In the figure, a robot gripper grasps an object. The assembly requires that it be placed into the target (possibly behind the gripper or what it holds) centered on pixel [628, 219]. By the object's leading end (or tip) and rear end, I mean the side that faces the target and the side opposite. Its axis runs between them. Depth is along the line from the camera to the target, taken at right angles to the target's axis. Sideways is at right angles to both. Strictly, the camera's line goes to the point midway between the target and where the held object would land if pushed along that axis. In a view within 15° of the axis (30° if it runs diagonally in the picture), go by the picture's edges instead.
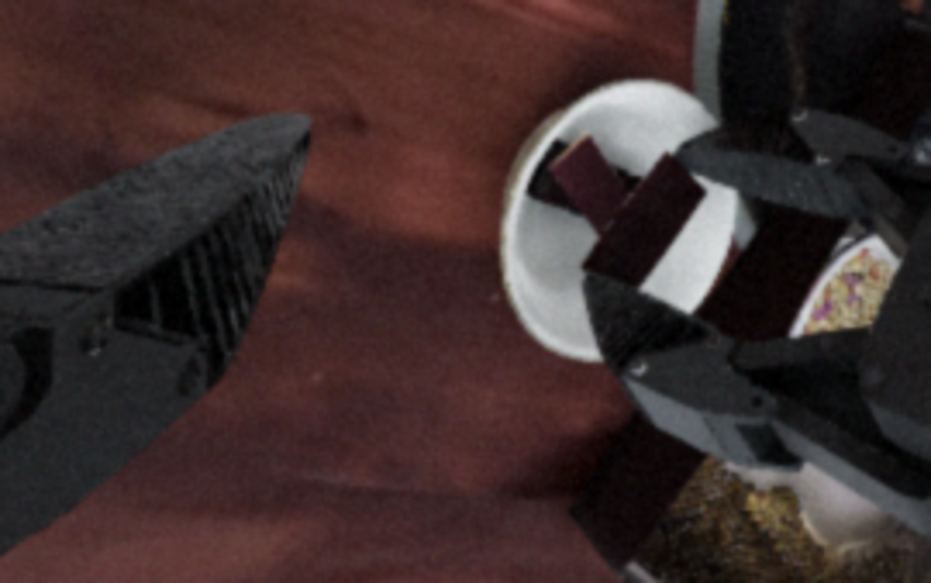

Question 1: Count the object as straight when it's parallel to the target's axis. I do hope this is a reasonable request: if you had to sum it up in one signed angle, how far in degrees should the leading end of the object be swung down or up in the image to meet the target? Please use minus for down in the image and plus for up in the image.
+18°
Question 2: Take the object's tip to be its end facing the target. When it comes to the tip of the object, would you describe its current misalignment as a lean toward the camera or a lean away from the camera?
Away
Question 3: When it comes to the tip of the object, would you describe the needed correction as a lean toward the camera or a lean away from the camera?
Toward
